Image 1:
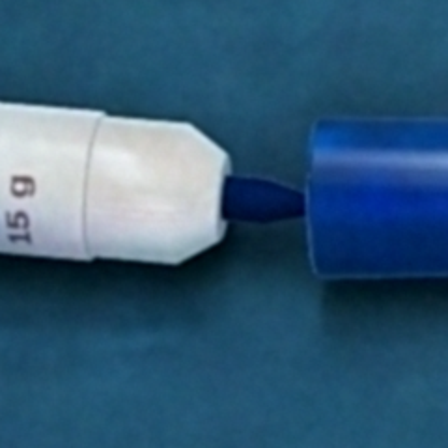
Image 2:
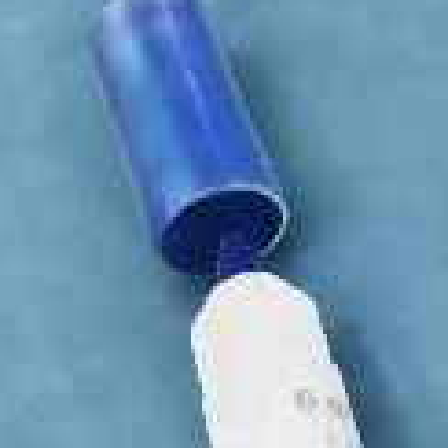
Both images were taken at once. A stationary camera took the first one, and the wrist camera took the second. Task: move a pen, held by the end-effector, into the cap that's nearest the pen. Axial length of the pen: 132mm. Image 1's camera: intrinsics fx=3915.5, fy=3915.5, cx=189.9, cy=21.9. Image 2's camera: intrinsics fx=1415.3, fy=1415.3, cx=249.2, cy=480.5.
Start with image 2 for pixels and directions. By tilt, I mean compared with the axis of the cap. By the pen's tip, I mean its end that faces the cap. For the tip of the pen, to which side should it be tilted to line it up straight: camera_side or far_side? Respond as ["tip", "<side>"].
["tip", "camera_side"]
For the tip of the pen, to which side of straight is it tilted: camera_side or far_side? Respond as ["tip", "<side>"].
["tip", "far_side"]
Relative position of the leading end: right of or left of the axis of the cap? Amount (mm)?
Right, 0.7 mm
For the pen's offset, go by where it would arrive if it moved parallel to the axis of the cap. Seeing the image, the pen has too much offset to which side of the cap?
The right
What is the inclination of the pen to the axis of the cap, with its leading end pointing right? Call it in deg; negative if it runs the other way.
4
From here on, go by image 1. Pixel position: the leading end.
(308, 205)
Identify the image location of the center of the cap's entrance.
(317, 197)
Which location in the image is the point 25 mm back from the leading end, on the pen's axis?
(47, 181)
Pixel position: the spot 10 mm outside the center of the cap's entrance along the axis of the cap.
(212, 198)
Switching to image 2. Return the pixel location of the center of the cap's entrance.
(221, 234)
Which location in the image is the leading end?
(230, 237)
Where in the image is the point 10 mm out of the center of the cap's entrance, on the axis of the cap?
(249, 308)
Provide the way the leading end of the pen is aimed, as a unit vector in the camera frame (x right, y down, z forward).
[-0.21, -0.85, 0.49]
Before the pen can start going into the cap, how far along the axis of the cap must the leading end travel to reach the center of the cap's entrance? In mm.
0.9 mm
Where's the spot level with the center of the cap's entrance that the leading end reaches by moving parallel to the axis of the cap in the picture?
(227, 231)
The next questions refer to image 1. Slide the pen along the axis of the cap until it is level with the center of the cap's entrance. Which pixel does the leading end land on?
(317, 204)
